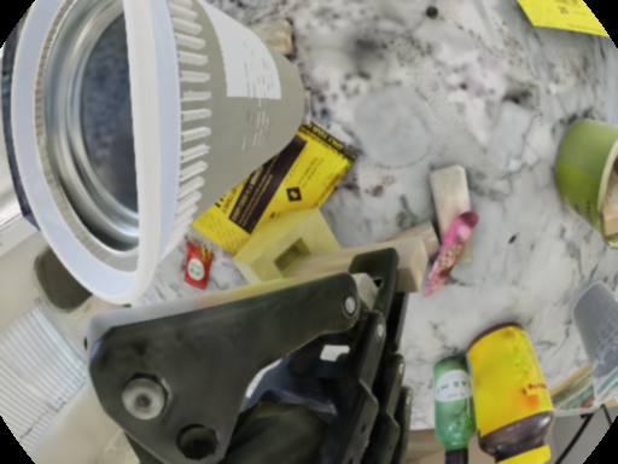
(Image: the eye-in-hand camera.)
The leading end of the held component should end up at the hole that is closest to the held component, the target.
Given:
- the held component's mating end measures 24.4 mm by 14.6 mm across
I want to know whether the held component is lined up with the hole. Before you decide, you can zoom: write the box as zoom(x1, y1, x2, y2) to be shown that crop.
zoom(260, 140, 490, 370)
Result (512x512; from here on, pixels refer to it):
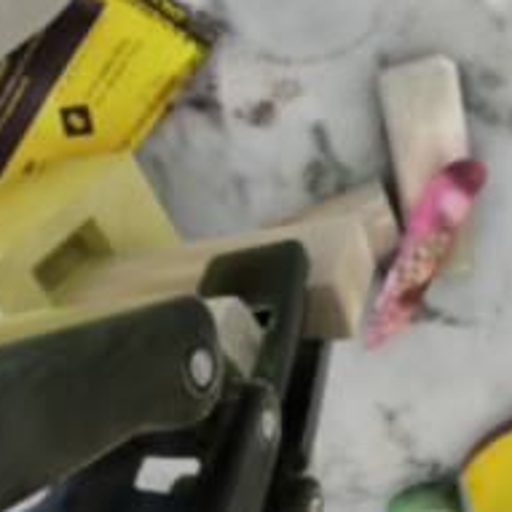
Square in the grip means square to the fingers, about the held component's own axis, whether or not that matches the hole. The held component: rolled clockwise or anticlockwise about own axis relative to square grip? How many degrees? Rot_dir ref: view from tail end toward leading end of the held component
clockwise, 4 degrees
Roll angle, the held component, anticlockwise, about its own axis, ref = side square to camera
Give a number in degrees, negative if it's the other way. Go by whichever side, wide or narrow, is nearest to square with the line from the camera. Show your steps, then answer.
Across its leading end, its midline runs from (84, 280) to (108, 320)
Square to the camera, that would run from (94, 275) to (98, 326)
So it's rolled about 35° anticlockwise
Final answer: 35
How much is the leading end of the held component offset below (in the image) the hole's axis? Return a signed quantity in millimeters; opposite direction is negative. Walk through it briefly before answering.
Leading end at (96, 300), hole at (75, 263)
Gap along the axis ≈ 5.1 mm
Pushed straight in, it lands at (87, 298)
Its miss has a component of 32.3 px toward the bottom of the picture
Scale that way ≈ 3.47 px/mm
Offset = 32.3 / 3.47 = 9.3 mm
Final answer: 9.3
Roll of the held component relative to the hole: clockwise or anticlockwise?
clockwise
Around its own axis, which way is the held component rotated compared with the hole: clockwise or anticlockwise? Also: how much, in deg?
clockwise, 3 degrees
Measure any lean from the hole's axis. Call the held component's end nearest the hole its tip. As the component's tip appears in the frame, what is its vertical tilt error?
Tip tilted down
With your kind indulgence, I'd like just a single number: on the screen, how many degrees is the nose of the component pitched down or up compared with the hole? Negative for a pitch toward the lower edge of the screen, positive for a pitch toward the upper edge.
-12°
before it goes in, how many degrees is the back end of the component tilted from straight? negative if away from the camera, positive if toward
-10°
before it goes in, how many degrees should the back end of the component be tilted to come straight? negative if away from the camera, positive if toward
+10°
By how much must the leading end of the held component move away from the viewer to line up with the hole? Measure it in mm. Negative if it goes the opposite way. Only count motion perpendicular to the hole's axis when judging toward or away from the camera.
-6.3
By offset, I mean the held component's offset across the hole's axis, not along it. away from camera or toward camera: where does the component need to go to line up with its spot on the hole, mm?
toward camera, 6.3 mm
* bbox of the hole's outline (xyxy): [28, 215, 117, 312]
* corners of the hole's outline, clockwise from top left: (28, 269), (91, 215), (117, 256), (58, 312)
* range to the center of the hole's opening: 15.7 cm
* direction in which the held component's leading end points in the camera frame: [-0.71, 0.18, 0.68]
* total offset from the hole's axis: 11.2 mm
